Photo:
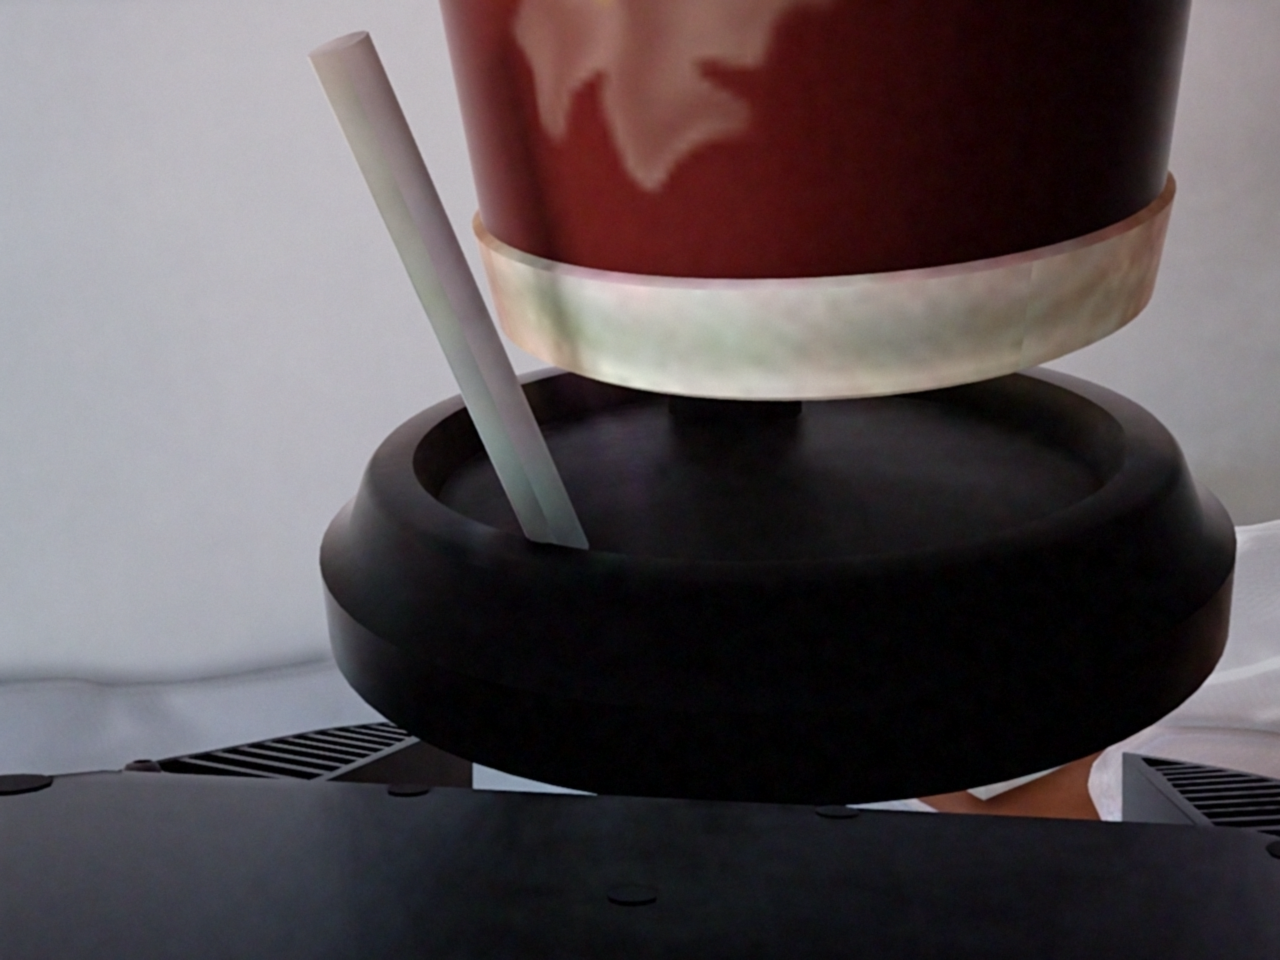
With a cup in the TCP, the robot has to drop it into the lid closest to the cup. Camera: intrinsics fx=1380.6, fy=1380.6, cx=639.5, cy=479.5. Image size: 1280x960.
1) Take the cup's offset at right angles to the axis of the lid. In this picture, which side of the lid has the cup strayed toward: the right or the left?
It has strayed toward the right.
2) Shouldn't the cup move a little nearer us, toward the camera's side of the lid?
Yes
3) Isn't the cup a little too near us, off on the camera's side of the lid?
No
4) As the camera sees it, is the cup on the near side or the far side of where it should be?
the far side
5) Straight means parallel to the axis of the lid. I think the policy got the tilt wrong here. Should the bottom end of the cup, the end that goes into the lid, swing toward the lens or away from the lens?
toward
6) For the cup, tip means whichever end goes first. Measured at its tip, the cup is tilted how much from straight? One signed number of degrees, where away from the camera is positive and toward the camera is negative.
+5.3°
